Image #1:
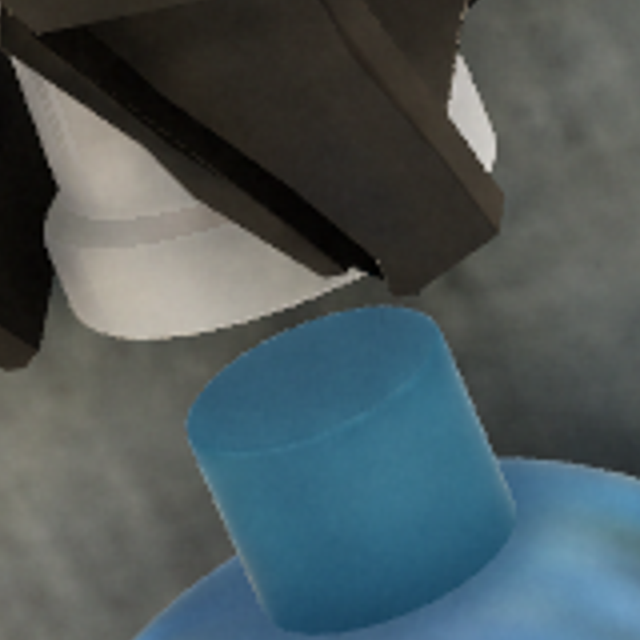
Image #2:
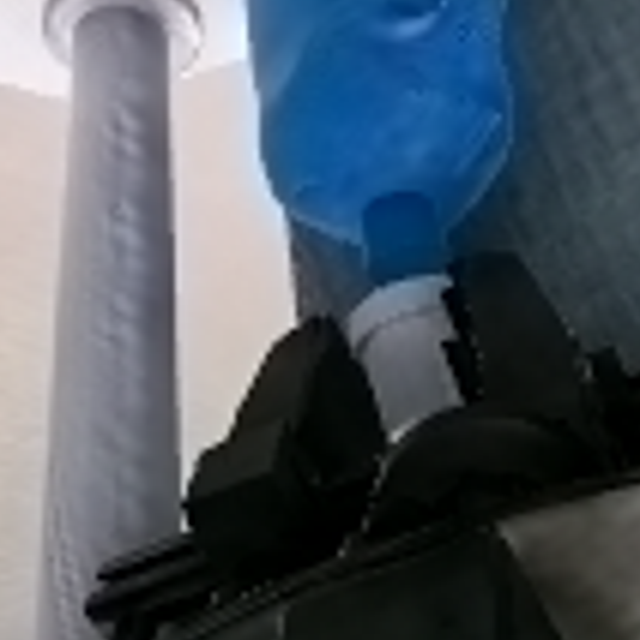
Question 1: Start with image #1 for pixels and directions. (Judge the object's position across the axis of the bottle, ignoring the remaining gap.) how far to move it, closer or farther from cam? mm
closer, 1.7 mm
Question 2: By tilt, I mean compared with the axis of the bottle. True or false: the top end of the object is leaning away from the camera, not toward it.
True
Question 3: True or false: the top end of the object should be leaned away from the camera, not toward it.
False
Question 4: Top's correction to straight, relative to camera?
4.2° toward the camera.
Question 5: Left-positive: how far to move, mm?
2.0 mm
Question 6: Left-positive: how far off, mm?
-2.0 mm
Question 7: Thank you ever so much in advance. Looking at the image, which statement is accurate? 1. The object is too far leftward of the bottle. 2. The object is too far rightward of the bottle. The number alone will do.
2
